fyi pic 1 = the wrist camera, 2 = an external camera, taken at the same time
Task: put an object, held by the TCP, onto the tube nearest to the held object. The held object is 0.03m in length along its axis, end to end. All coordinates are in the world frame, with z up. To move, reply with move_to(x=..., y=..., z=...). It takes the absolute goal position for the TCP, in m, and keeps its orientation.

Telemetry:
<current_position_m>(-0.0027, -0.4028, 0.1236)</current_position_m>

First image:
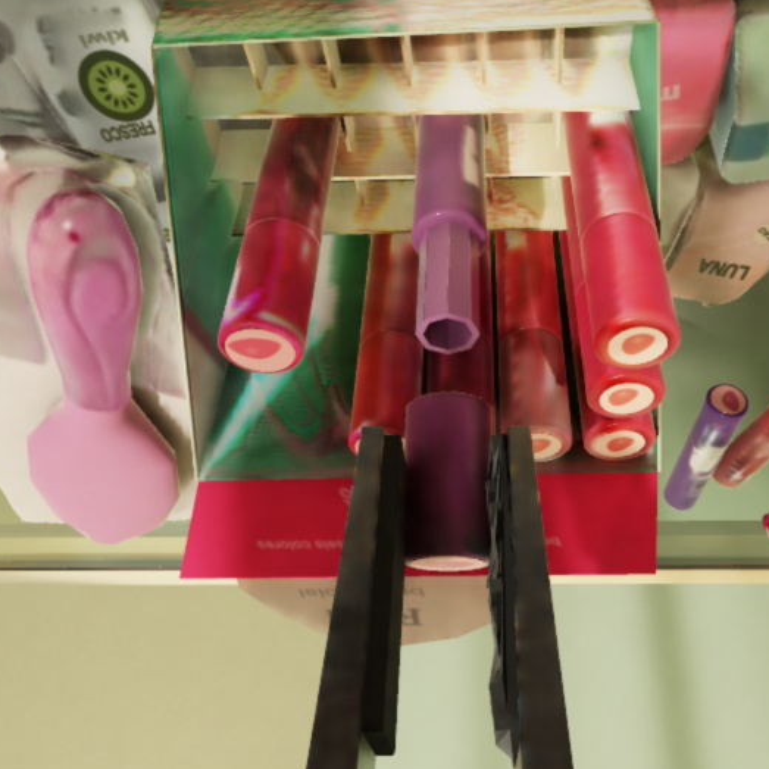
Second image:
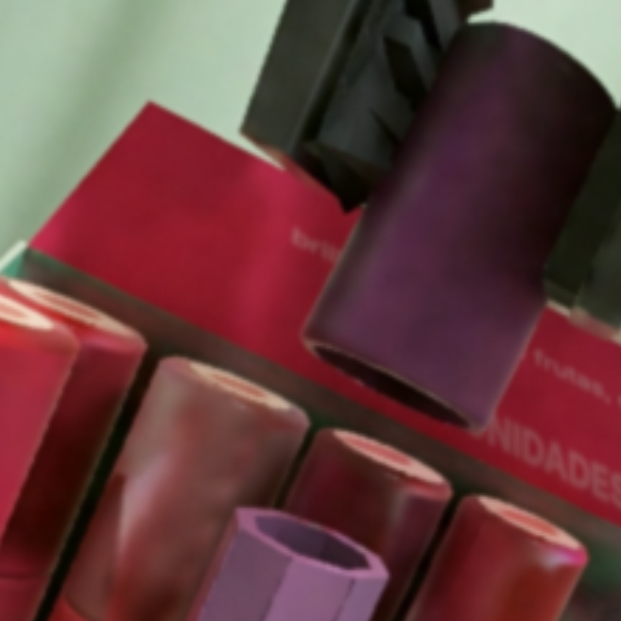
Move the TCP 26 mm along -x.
move_to(x=-0.0287, y=-0.4028, z=0.1236)
